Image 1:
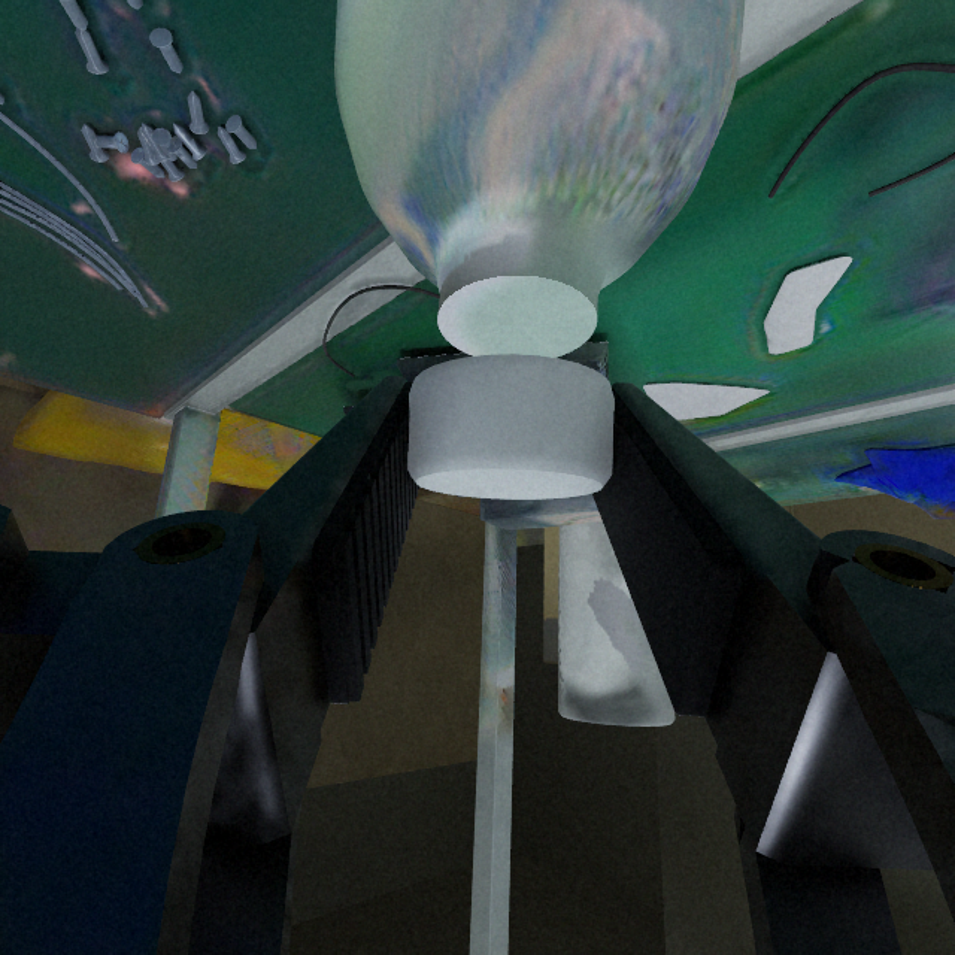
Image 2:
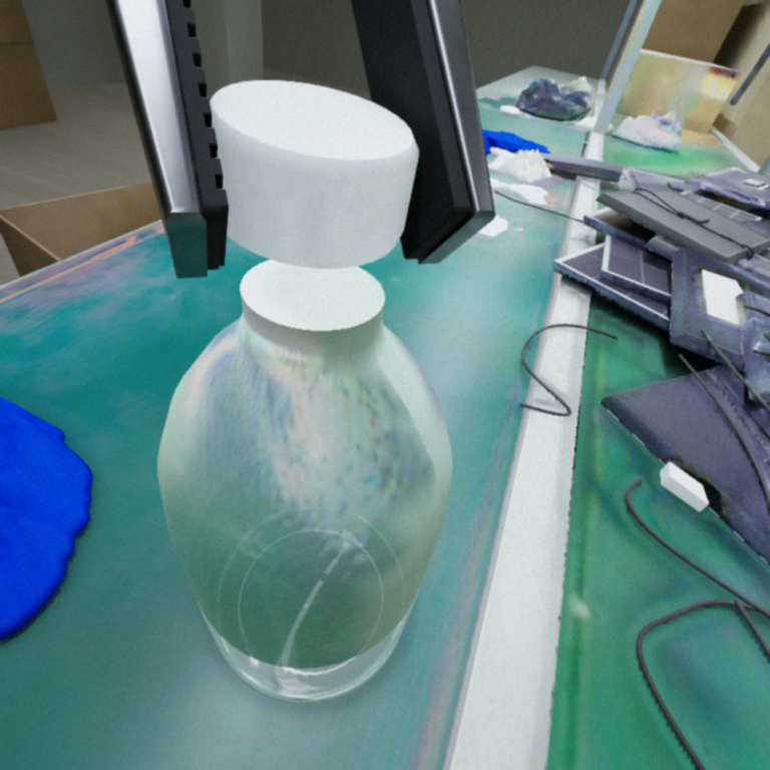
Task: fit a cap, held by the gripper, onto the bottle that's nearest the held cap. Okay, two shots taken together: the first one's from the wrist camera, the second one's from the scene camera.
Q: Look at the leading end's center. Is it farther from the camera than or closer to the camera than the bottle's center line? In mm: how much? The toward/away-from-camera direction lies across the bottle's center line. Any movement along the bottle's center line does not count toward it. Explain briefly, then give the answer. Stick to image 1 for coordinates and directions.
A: Image 1: leading end at (510, 392), bottle at (516, 325)
Image 2: leading end at (310, 214), bottle at (314, 288)
Let g be the gap along the axis, d the offset away from image 1's camera, and s the offset to the right in image 1
s ≈ -0.8 mm
In image 1 it looks 11.6 mm out along the axis: 0.85 g + 0.53 d = 11.6
In image 2 it looks 13.7 mm out along the axis: 0.86 g - 0.48 d + 0.18 s = 13.7
Solving: g = 14.9 mm, d = -2.1 mm
Answer: Closer, 2.1 mm
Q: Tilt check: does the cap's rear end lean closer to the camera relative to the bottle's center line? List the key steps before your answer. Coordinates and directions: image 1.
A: If it were straight, the cap would be seen about 65° from end-on
It's seen about 71° from end-on
Its rear end leans 71 - 65 = 6° farther from the camera, so its leading end points closer to the camera
Answer: No
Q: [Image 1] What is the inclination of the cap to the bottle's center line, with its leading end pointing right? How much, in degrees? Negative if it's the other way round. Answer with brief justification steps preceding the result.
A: Leading end at (510, 392)
10 mm back along its center line: (509, 447)
If it were straight, that would be at (509, 445)
The difference has a component of 0.1 px left
At about 5.74 px/mm, that's 0.1 / 5.74 = 0.0 mm
Its rear end leans asin(0.0 / 10) = 0° that way
Answer: 0
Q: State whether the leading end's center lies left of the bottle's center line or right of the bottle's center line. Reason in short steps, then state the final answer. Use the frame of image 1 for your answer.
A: Leading end at (510, 392), bottle at (516, 325)
Gap along the axis ≈ 14.9 mm
Pushed straight on, it lands at (512, 319)
Its miss has a component of 4.1 px left
Scale that way ≈ 5.33 px/mm
Offset = 4.1 / 5.33 = 0.8 mm
Answer: Left
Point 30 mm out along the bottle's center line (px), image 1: (513, 476)
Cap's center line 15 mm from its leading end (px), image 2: (316, 129)
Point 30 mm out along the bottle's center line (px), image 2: (321, 128)
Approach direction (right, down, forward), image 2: [-0.15, 0.73, 0.67]
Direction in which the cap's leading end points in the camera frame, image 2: [-0.19, 0.65, 0.73]
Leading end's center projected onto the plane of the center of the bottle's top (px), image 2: (307, 284)
